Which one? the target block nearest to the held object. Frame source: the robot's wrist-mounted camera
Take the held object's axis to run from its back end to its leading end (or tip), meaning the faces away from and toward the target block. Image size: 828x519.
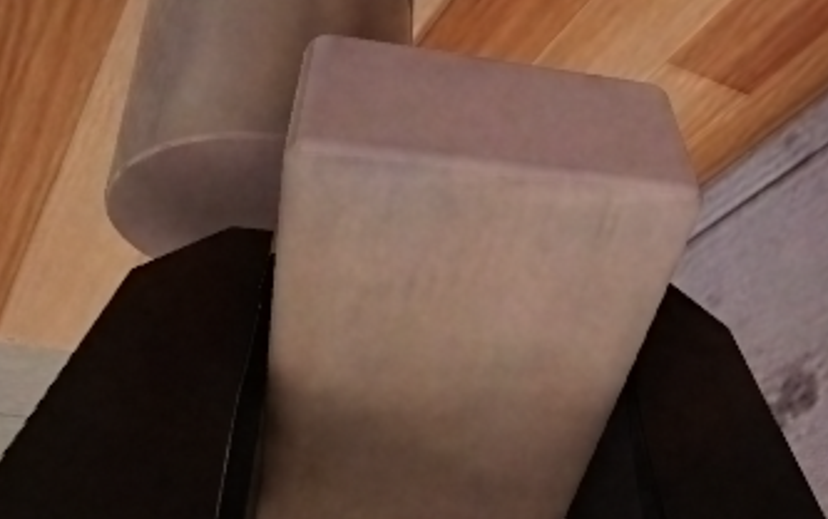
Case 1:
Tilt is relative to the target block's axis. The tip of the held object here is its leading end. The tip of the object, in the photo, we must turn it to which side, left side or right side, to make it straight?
left
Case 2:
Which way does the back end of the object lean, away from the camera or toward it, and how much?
Toward the camera, 16 degrees.
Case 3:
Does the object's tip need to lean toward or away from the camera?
It needs to lean toward the camera.
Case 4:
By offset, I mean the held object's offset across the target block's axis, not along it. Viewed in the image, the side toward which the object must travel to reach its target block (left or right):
Left
